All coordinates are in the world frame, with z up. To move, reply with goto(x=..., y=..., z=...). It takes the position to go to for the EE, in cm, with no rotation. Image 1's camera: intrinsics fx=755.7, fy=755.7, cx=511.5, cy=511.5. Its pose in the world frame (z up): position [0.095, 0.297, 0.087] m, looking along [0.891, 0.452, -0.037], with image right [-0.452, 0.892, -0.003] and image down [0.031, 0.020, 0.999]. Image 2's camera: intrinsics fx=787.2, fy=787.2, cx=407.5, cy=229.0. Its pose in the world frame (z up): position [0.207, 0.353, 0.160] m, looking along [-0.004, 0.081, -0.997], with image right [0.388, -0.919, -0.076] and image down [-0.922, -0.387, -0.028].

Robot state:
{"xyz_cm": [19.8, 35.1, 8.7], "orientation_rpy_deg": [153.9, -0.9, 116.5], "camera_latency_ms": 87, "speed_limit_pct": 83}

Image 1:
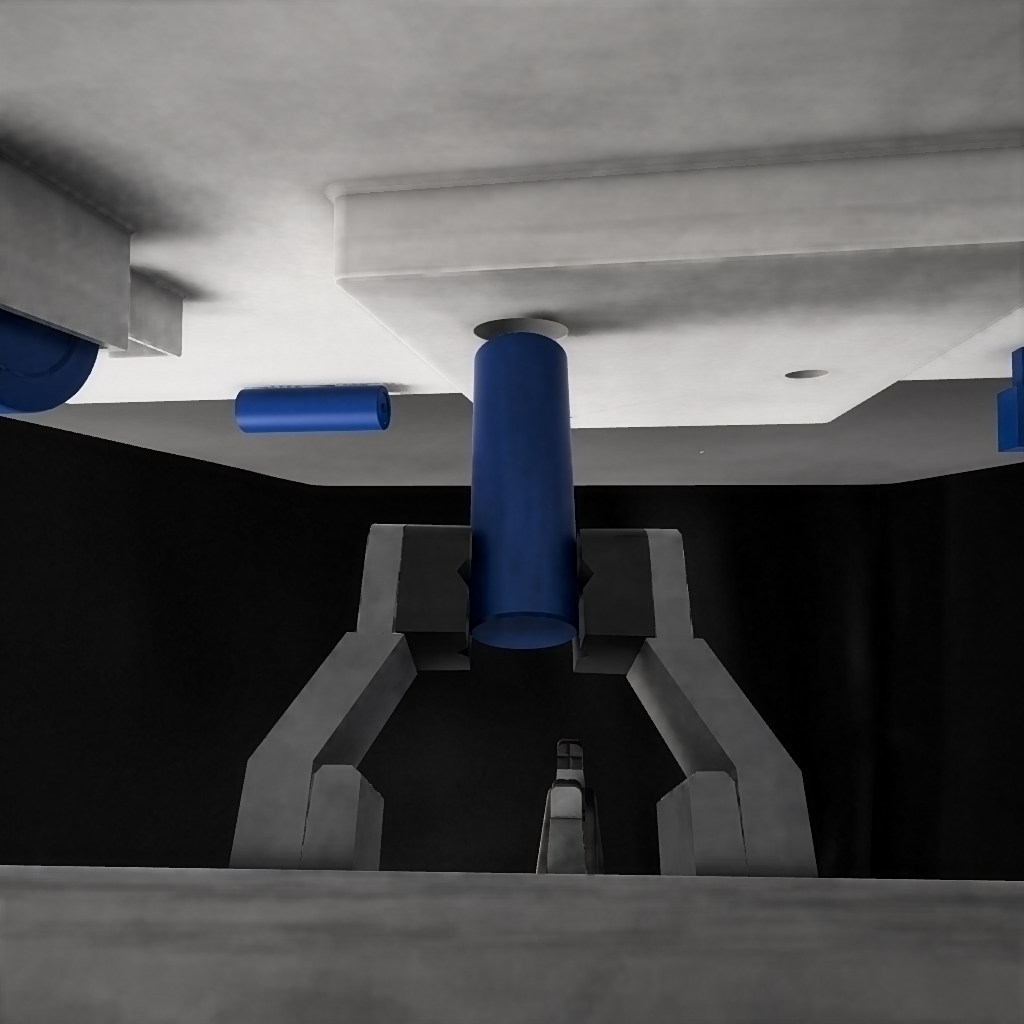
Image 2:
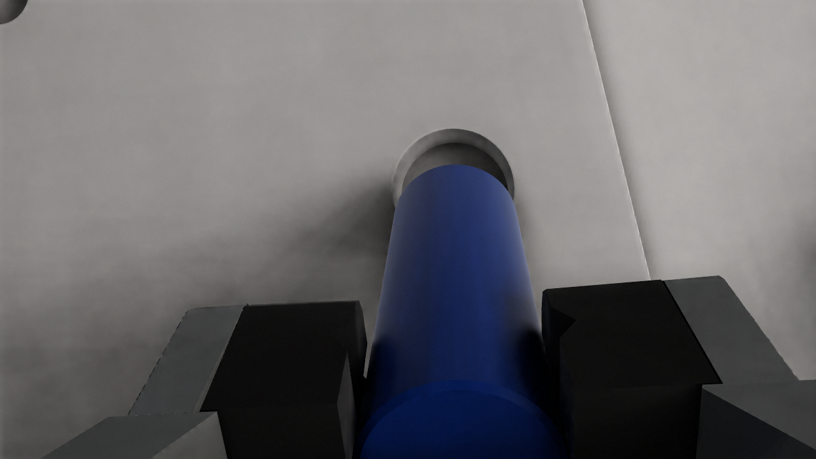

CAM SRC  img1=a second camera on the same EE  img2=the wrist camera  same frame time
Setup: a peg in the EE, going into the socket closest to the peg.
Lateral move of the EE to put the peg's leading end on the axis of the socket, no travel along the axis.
goto(x=20.2, y=35.3, z=8.7)
